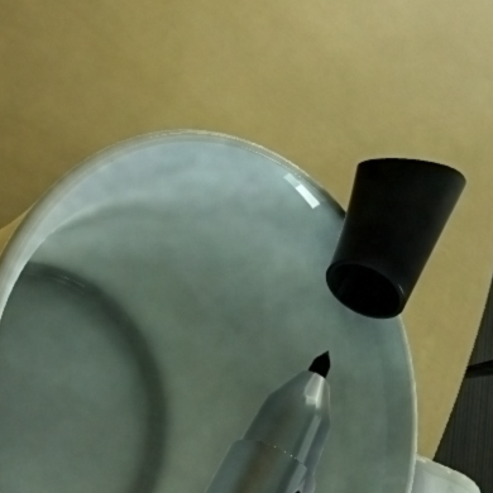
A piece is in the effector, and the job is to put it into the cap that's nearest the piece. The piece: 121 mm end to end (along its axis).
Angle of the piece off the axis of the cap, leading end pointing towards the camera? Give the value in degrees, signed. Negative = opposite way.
0

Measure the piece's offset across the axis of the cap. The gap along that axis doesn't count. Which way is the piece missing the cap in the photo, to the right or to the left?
It's missing it to the left.

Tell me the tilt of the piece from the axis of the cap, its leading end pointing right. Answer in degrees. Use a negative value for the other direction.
-2

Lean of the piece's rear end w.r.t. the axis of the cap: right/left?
right

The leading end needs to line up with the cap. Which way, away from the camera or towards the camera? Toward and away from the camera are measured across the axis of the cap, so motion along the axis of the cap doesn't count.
towards

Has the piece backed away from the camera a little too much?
Yes
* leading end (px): [328, 350]
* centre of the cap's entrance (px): [364, 290]
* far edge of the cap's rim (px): [354, 309]
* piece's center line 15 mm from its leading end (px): [294, 420]
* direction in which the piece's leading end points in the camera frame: [0.37, -0.67, 0.64]
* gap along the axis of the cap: 14.2 mm
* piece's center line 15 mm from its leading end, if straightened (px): [292, 418]
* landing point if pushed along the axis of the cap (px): [358, 293]
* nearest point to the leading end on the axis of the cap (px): [335, 347]
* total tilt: 2 degrees
